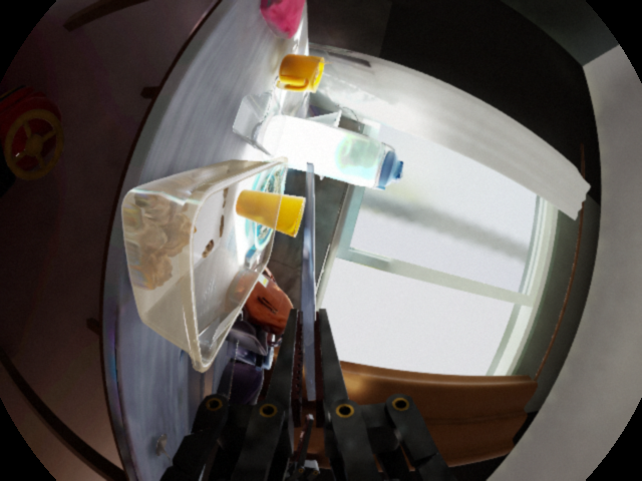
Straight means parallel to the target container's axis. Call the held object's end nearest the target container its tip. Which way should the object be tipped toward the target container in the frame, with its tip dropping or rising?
rising

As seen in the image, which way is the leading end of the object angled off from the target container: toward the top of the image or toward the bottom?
bottom

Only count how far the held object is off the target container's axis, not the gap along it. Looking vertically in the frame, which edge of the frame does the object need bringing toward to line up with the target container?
The top edge

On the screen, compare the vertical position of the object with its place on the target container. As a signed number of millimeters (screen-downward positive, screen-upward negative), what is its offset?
+13.2 mm

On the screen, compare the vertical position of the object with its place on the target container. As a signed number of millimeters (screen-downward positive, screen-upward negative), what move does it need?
-13.2 mm
